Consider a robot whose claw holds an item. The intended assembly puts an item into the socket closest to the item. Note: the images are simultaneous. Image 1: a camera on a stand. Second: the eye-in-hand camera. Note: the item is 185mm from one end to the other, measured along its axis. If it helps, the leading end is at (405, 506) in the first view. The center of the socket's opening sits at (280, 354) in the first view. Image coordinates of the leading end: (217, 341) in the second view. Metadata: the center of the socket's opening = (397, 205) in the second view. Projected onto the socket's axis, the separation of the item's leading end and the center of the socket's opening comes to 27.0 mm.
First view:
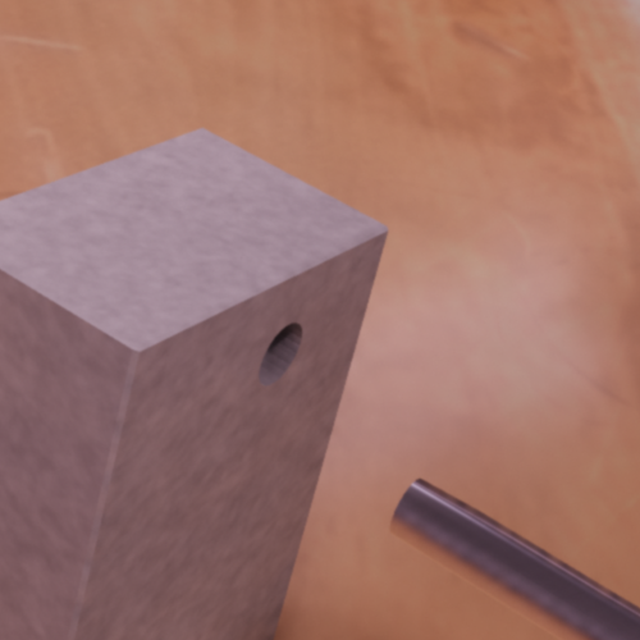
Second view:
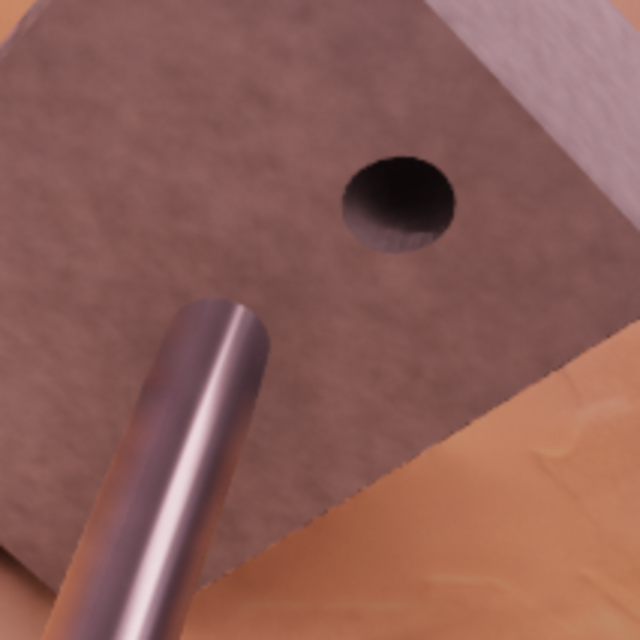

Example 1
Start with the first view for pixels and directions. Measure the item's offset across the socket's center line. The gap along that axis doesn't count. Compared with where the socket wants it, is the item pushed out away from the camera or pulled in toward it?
Pulled in
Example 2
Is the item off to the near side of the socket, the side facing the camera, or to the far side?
near
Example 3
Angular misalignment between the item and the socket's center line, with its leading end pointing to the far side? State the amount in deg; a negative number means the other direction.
-5
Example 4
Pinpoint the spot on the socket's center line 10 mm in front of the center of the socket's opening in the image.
(341, 389)
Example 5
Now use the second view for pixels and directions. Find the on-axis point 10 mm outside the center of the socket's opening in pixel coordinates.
(378, 265)
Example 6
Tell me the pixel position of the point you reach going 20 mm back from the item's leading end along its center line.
(157, 526)
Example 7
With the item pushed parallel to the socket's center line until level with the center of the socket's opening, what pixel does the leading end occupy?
(291, 172)
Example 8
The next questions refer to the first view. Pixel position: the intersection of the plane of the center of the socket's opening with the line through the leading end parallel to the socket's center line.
(236, 403)
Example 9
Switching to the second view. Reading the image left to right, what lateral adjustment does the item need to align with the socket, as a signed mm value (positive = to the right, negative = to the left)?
+9 mm
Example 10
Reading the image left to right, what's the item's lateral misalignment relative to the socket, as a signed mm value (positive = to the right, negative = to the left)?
-9 mm
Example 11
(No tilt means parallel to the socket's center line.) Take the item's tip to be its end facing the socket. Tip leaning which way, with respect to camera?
Toward the camera.
